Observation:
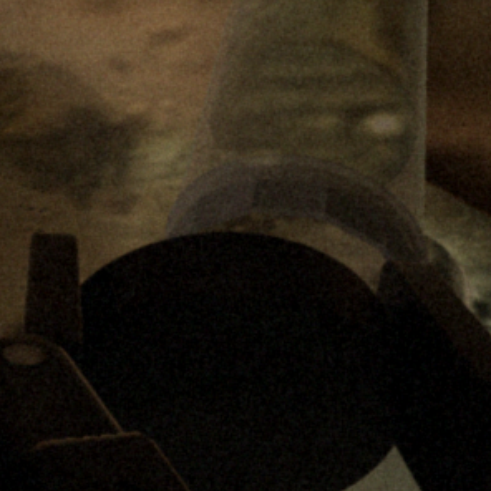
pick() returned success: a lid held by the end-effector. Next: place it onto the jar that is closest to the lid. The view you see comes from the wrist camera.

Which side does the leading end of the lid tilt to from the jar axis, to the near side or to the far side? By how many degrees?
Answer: 1° to the far side

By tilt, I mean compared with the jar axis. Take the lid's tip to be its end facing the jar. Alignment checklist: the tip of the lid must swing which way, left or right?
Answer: right

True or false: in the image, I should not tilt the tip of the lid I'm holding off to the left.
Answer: True

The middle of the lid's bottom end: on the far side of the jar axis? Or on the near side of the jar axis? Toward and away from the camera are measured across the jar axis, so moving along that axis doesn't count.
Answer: Near side
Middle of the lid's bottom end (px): (216, 352)
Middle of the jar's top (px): (284, 301)
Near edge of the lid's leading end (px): (231, 230)
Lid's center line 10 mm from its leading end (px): (223, 405)
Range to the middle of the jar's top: 20.0 cm
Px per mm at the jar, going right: 5.9
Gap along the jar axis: 27.8 mm
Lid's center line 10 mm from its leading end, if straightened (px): (207, 404)
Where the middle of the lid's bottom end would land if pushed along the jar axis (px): (238, 231)
